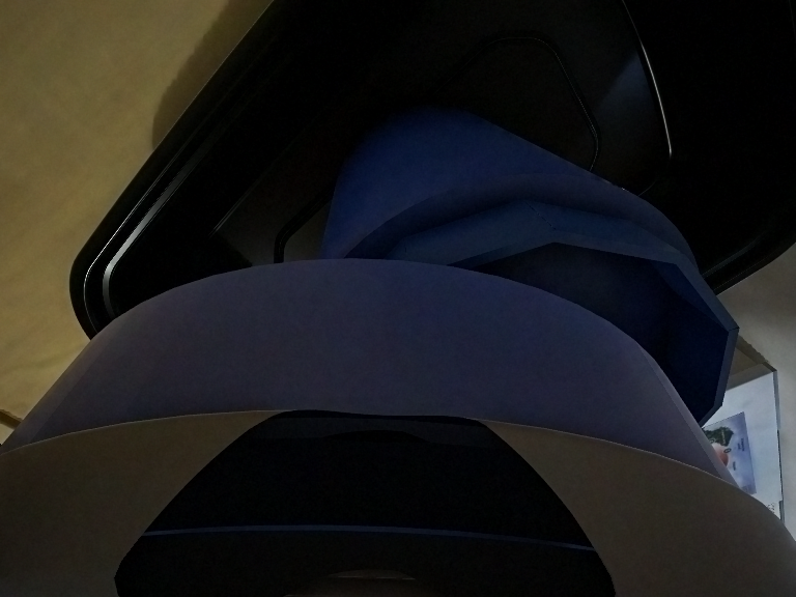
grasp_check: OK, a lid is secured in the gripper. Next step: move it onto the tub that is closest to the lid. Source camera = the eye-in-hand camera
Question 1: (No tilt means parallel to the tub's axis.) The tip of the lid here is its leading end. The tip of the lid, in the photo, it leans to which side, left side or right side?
right
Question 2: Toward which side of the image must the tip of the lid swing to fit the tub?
Left
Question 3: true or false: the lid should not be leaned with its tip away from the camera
false
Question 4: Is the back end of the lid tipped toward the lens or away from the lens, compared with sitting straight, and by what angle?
Away from the lens, 7°
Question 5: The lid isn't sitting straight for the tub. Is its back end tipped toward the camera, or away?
Away
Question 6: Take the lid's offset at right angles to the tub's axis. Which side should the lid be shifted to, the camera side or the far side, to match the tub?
The far side, 6 mm.
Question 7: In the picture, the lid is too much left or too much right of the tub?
Too much left
